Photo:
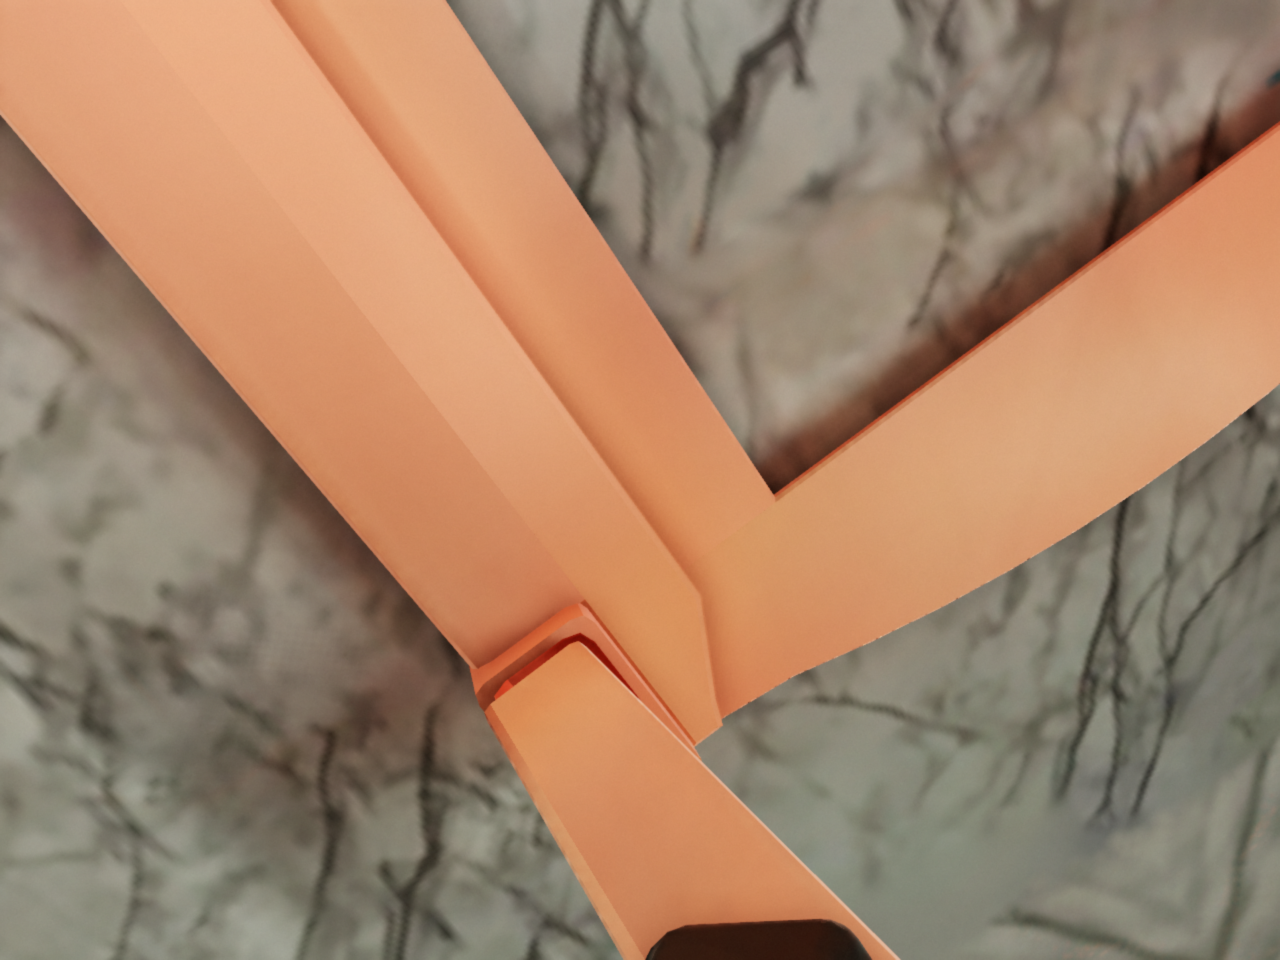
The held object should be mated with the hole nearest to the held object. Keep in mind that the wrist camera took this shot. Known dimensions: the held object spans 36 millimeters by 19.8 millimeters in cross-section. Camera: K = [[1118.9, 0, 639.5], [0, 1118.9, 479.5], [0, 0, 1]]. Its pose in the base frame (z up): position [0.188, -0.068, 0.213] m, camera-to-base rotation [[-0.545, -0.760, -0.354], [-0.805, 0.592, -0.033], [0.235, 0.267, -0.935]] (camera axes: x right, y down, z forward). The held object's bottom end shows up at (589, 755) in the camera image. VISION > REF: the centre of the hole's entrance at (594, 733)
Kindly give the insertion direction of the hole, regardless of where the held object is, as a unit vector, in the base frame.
[0.00, 0.00, -1.00]
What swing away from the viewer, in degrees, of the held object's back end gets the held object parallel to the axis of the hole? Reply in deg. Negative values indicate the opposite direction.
5
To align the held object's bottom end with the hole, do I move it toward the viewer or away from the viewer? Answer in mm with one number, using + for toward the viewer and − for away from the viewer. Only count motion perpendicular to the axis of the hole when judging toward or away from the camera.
-1.9
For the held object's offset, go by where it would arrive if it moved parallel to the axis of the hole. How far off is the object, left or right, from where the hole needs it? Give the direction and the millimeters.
2.1 mm left
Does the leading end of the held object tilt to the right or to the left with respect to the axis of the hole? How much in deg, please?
7° left
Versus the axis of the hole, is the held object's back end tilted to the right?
Yes
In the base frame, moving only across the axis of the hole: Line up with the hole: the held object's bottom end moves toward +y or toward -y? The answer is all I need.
-y
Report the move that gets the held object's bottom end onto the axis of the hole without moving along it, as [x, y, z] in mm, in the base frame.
[-2.4, -1.5, 0.0]
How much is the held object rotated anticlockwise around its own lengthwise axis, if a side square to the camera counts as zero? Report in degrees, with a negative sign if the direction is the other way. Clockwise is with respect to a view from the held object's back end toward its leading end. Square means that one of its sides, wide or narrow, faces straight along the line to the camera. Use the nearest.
-1
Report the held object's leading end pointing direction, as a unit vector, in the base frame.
[-0.05, 0.15, -0.99]
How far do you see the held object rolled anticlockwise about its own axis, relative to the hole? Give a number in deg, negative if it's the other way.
-3
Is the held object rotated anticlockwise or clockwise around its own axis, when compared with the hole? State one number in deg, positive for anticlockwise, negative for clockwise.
-3
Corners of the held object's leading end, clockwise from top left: (480, 711), (579, 636), (690, 795), (599, 869)
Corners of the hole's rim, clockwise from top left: (484, 695), (581, 623), (696, 769), (605, 836)
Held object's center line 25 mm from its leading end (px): (637, 817)
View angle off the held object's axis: 27°
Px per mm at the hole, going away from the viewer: 5.0
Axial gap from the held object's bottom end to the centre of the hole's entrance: 9.0 mm
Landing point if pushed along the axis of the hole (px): (579, 729)
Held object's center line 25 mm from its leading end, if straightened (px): (622, 840)
